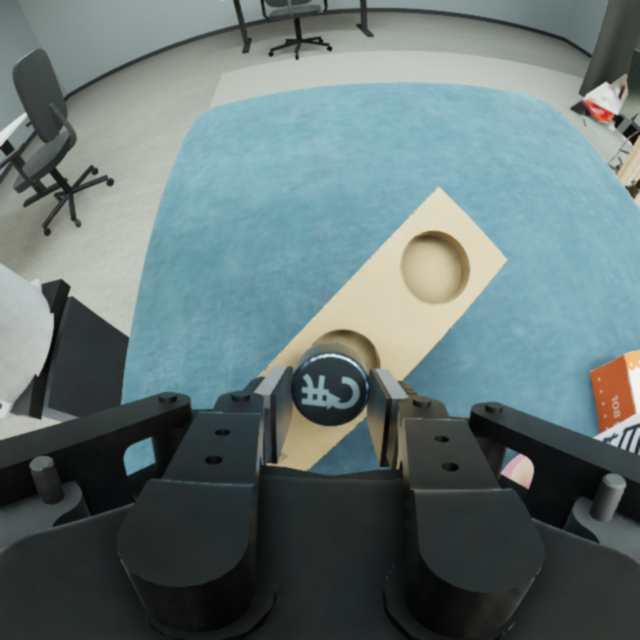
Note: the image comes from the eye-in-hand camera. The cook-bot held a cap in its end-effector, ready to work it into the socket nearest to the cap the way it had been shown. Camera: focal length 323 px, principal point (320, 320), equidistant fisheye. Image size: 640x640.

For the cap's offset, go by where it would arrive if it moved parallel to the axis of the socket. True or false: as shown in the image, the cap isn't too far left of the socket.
False
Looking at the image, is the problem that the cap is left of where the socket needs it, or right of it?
It's left of it.
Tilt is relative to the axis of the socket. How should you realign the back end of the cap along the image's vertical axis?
Tilt it up
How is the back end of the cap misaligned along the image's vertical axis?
Tilted down
